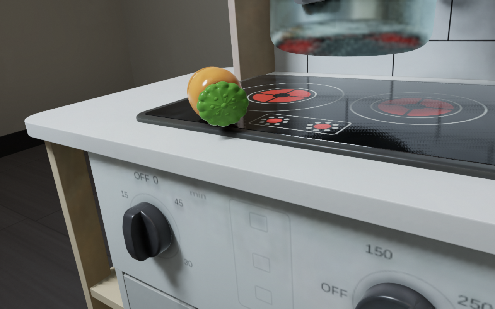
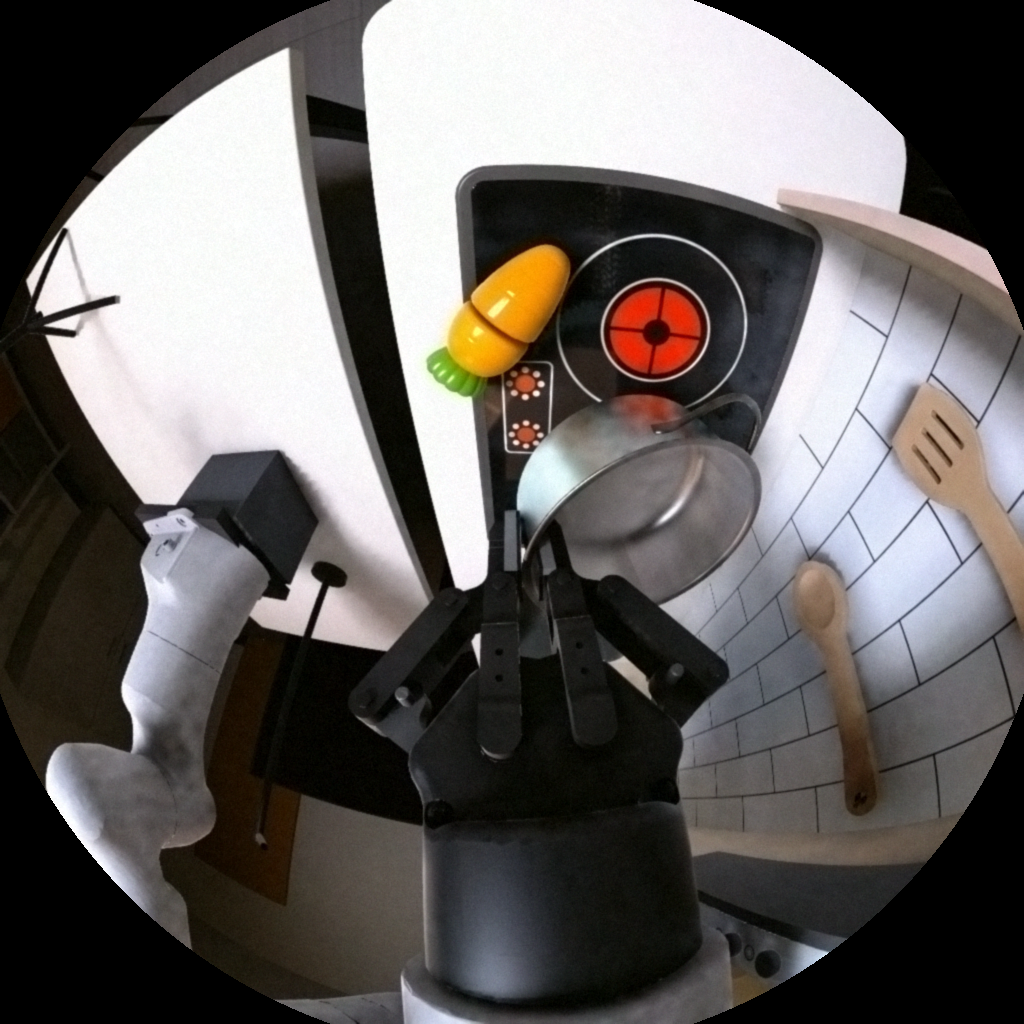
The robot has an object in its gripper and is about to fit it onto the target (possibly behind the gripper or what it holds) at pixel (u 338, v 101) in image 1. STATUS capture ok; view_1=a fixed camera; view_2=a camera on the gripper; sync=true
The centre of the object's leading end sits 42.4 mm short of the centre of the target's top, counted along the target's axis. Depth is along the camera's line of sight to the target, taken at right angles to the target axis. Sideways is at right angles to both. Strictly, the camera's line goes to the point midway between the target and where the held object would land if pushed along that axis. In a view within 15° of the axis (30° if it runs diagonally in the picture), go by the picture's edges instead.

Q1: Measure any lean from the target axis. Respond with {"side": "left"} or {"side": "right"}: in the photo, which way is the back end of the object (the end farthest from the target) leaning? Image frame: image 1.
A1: {"side": "right"}
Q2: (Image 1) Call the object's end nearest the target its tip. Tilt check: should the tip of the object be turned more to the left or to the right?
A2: right
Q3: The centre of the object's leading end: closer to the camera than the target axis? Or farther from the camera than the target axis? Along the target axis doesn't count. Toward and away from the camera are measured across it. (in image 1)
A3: Closer
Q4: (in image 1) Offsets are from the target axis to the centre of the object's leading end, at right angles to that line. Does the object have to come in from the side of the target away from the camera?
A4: No
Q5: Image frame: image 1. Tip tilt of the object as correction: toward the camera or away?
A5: As correction, the tip should be tilted 14° away from the camera.
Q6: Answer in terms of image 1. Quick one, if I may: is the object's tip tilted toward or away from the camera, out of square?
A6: Toward
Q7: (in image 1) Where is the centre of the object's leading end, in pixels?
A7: (347, 49)
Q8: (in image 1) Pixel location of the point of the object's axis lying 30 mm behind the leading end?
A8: (349, 5)
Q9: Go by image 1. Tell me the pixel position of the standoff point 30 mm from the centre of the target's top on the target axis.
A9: (339, 63)
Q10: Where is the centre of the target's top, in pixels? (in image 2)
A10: (632, 416)
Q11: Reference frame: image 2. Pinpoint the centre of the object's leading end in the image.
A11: (613, 478)
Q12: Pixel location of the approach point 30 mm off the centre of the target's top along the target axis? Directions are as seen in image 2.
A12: (642, 447)
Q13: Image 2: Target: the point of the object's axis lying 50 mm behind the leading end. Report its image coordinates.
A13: (651, 548)
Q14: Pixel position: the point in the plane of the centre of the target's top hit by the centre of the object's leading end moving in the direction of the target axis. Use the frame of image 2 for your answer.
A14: (604, 432)
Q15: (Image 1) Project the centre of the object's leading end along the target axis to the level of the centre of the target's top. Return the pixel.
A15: (346, 107)
